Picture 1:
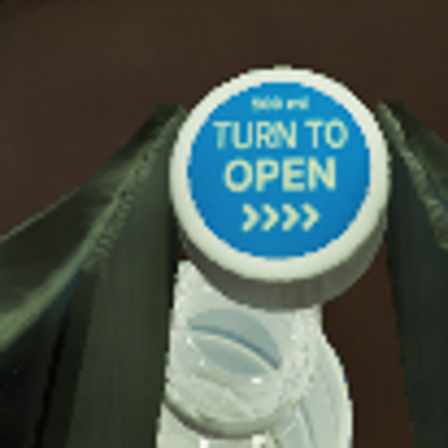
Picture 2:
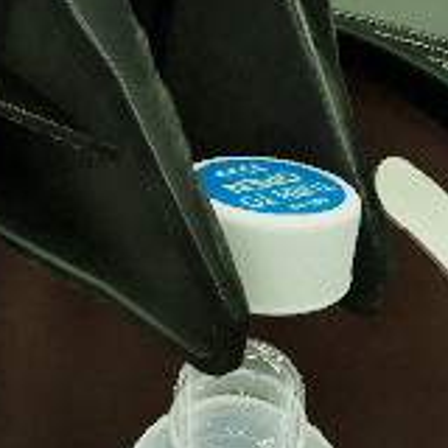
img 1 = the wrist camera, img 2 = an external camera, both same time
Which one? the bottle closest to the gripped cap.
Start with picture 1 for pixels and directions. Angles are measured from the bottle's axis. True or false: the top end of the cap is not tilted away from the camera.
True
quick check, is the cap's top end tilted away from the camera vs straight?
no
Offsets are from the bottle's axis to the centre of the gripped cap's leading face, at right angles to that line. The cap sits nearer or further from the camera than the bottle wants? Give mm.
Further, 1.2 mm.
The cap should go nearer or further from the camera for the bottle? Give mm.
Nearer, 1.2 mm.
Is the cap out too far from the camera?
Yes
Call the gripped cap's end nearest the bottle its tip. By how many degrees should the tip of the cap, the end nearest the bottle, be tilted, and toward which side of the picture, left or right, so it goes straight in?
8° to the left
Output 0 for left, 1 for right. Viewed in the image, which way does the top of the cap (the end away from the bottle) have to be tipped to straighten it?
1
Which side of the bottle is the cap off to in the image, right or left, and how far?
Left, 1.1 mm
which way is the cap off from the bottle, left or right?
left
